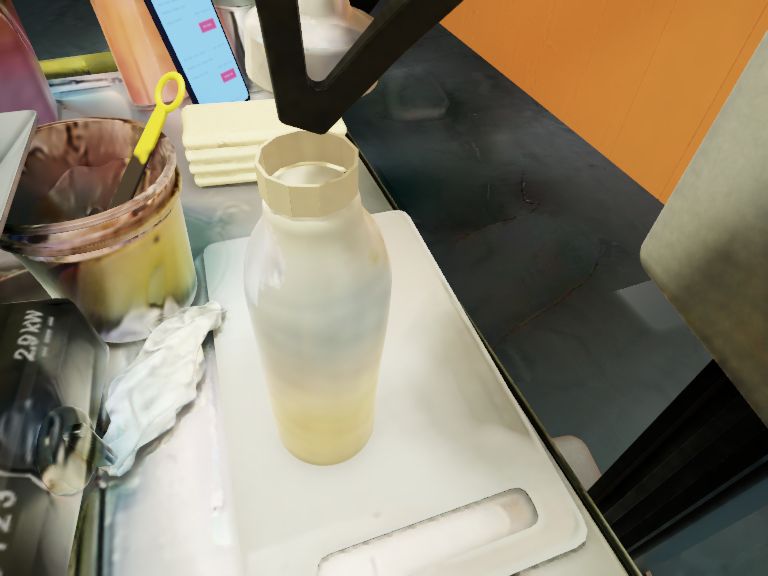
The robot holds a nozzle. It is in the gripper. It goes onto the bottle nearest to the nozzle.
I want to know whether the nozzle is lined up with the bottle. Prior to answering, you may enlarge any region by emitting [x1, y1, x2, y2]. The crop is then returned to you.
[200, 0, 460, 260]
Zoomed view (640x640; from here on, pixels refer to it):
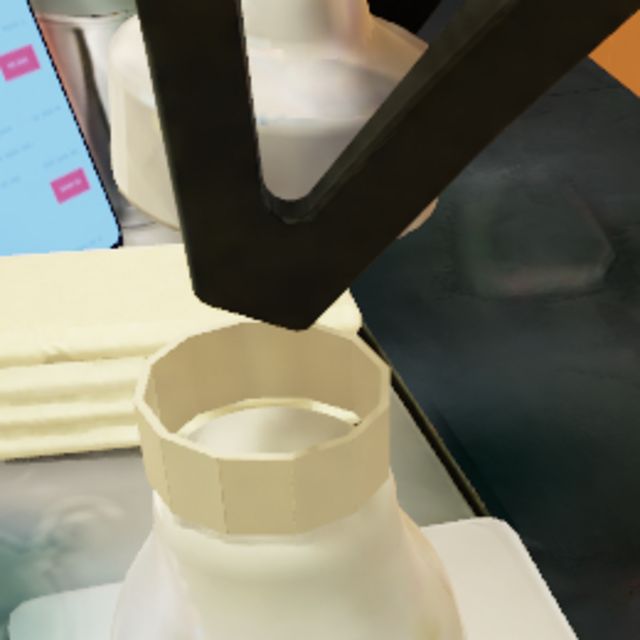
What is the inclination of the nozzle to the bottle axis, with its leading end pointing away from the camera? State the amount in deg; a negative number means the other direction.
-1
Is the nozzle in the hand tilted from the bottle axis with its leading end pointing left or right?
Left
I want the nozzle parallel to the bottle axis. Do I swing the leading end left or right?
Right
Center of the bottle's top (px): (264, 383)
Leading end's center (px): (276, 186)
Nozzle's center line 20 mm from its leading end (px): (281, 22)
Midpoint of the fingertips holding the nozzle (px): (254, 232)
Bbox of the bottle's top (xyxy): [134, 317, 390, 460]
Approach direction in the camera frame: [-0.04, 0.67, 0.74]
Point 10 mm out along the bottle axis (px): (259, 323)
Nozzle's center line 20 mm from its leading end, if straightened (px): (266, 23)
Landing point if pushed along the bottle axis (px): (290, 383)
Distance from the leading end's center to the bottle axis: 4 mm
